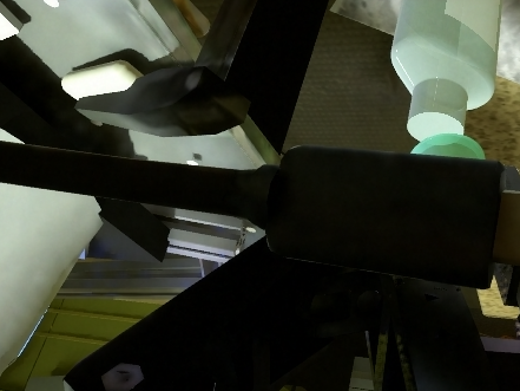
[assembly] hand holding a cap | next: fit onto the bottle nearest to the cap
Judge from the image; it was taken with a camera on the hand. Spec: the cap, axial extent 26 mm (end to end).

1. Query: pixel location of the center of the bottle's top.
(435, 129)
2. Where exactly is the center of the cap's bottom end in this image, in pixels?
(446, 161)
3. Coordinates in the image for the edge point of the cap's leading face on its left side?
(407, 161)
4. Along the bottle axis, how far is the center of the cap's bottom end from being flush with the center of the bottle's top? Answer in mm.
13.1 mm
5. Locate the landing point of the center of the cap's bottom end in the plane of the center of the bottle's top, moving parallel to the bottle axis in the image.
(450, 125)
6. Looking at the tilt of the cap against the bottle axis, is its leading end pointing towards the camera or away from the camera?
away
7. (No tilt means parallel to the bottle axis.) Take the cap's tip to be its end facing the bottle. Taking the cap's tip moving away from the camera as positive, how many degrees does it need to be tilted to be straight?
-16°
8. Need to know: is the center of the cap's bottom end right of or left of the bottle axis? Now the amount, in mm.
right, 4.6 mm
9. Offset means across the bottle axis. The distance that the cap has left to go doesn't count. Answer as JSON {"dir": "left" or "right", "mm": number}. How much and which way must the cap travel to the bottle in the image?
{"dir": "left", "mm": 4.6}
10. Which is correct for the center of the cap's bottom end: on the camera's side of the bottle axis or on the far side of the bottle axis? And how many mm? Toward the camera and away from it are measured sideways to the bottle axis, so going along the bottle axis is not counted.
camera's side, 3.1 mm
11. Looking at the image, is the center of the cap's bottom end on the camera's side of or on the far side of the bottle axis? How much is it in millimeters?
camera's side, 3.1 mm
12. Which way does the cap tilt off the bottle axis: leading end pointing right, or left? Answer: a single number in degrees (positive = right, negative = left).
-10
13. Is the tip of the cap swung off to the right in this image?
No.
